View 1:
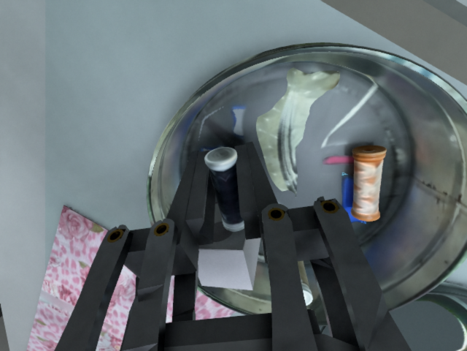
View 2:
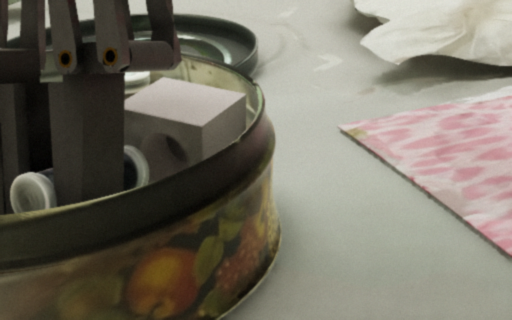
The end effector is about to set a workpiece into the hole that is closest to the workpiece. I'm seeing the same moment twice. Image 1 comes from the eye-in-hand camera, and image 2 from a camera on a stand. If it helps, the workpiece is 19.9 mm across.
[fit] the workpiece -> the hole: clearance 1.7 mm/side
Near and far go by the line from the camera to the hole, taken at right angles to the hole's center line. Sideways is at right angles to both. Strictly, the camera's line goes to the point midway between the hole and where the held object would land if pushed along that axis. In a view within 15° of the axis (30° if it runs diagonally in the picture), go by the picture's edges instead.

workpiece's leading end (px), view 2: (130, 169)
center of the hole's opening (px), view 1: (219, 231)

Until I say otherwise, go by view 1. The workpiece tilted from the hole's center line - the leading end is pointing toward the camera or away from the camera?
away

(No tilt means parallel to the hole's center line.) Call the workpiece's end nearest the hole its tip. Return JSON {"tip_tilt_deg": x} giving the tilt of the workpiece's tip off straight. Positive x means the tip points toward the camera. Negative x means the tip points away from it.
{"tip_tilt_deg": -12}
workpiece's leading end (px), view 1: (235, 221)
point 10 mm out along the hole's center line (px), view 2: (150, 169)
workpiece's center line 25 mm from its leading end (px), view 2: (90, 181)
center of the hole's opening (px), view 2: (163, 159)
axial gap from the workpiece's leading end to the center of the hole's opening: 5 mm
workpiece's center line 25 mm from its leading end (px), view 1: (230, 196)
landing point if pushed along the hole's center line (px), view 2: (136, 164)
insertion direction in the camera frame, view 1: [0.20, 0.90, 0.38]
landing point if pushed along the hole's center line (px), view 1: (237, 226)
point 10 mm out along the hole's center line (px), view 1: (215, 220)
